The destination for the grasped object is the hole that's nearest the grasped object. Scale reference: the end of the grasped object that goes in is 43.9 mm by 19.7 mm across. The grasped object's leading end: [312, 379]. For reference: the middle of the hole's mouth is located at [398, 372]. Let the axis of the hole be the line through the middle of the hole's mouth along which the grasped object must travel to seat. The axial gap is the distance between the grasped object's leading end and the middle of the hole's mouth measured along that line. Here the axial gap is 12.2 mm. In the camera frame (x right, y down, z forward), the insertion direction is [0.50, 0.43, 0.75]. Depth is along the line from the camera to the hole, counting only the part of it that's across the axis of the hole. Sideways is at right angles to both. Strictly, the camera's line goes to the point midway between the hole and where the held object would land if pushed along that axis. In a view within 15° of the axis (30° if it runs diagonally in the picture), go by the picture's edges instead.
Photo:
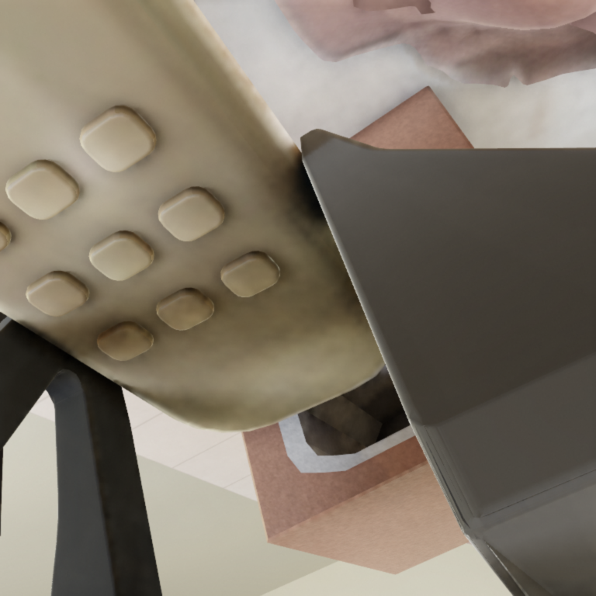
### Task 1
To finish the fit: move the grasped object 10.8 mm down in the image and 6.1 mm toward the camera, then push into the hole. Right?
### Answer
No. That move goes the wrong way. Swing the grasped object's rear end 5 degrees down in the image and 7 degrees toward the camera, pivoting on its leading end. Turn it 5 degrees counterclockwise, as seen from its rear end. Move the grasped object 10.8 mm up in the image and 6.1 mm toward the camera. Then push it straight in.

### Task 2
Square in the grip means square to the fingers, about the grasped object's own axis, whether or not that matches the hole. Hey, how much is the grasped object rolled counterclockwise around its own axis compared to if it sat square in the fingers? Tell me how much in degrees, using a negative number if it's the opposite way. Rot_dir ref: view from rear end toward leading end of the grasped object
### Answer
-6

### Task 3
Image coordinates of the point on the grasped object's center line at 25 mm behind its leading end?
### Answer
[231, 305]

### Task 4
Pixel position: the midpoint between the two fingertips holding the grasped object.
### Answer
[195, 240]

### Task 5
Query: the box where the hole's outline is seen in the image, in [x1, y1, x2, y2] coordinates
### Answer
[295, 287, 516, 455]

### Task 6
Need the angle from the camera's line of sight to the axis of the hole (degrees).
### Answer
30

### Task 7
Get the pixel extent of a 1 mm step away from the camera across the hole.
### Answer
4.6

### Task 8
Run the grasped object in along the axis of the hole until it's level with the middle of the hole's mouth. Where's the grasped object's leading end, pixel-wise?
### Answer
[342, 400]

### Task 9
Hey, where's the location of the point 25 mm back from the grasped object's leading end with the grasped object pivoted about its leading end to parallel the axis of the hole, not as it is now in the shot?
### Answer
[232, 324]

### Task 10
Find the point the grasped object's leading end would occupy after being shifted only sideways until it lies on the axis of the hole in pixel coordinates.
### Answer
[372, 349]

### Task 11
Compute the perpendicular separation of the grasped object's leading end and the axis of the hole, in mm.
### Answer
12.4
